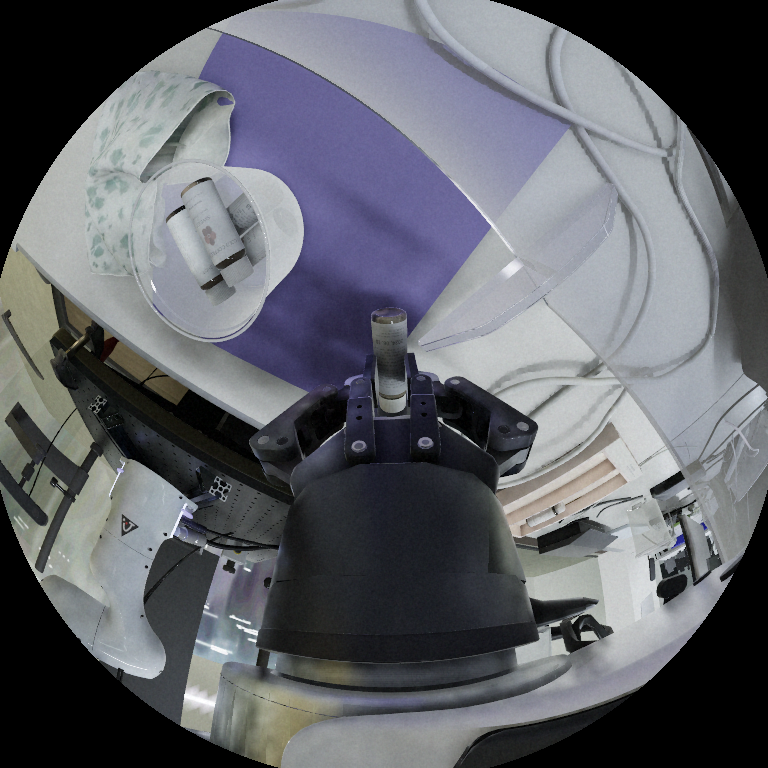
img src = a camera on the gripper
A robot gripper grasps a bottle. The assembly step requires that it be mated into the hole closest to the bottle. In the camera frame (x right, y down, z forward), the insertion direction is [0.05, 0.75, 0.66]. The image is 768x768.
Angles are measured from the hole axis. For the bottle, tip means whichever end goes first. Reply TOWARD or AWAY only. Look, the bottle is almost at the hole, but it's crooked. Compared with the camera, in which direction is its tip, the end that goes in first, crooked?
TOWARD
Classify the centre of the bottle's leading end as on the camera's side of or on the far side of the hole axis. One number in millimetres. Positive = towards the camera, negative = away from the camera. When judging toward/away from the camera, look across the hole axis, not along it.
-0.6
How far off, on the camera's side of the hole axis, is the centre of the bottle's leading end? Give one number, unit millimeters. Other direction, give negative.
-0.6
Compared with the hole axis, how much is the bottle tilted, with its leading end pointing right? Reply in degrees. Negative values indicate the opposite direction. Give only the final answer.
0
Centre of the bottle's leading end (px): (392, 405)
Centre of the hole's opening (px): (392, 410)
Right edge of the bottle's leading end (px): (405, 404)
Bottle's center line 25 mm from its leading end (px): (391, 379)
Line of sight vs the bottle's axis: 51°
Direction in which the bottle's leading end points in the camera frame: [0.05, 0.83, 0.56]
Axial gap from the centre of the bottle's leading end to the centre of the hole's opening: 5.4 mm
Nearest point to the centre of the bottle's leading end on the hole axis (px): (392, 405)
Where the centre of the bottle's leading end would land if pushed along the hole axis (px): (392, 409)
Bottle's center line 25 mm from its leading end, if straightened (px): (392, 381)
